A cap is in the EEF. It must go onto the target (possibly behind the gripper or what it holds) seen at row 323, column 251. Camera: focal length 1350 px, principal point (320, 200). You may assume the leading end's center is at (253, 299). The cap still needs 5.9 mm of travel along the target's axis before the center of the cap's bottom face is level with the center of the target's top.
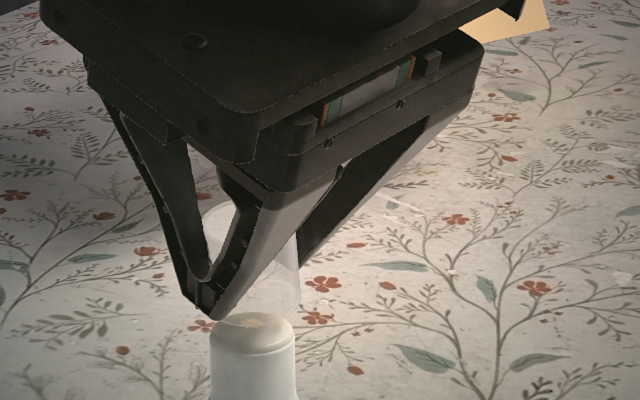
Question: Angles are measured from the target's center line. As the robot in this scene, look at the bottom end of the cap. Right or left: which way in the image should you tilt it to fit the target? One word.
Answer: left
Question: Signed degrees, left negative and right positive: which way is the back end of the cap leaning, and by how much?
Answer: -3°
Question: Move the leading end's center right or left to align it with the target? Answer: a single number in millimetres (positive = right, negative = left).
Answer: -1
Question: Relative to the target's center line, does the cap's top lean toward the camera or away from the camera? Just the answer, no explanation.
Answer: Toward
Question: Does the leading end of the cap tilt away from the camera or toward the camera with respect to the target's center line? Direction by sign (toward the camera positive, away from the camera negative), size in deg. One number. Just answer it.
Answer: -8
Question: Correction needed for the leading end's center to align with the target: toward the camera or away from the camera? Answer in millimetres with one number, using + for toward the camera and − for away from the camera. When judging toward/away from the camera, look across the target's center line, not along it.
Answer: 3
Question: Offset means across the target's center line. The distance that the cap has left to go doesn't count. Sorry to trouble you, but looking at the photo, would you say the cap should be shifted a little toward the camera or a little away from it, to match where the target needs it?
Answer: toward
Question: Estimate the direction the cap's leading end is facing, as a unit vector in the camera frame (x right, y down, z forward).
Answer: [0.04, 0.87, 0.49]
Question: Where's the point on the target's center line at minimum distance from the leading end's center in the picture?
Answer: (251, 303)
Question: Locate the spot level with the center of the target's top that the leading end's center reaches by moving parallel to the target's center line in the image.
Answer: (253, 318)
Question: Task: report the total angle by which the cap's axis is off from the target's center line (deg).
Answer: 9
